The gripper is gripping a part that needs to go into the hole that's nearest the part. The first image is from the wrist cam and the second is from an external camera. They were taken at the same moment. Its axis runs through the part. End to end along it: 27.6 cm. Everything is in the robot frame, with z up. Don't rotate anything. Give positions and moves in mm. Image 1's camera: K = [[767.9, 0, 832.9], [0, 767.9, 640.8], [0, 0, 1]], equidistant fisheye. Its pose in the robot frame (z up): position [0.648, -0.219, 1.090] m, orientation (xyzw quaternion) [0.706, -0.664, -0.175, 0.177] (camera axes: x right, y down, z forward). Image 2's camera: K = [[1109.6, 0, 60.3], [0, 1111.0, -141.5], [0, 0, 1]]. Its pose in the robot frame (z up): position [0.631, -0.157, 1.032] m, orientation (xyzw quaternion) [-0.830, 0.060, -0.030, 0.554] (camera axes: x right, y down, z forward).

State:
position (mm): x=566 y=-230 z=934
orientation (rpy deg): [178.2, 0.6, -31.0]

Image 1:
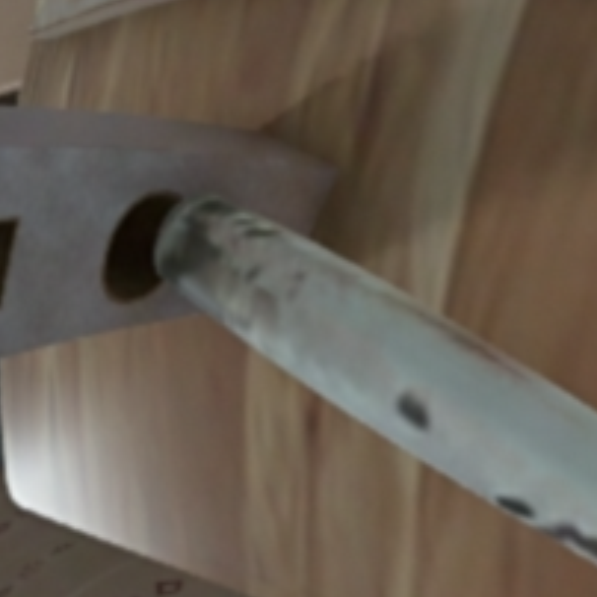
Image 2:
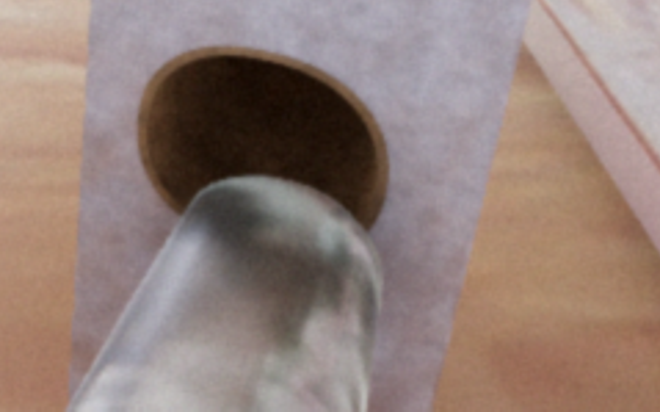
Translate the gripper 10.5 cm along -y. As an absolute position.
x=566 y=-335 z=934

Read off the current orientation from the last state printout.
[178.2, 0.6, -31.0]
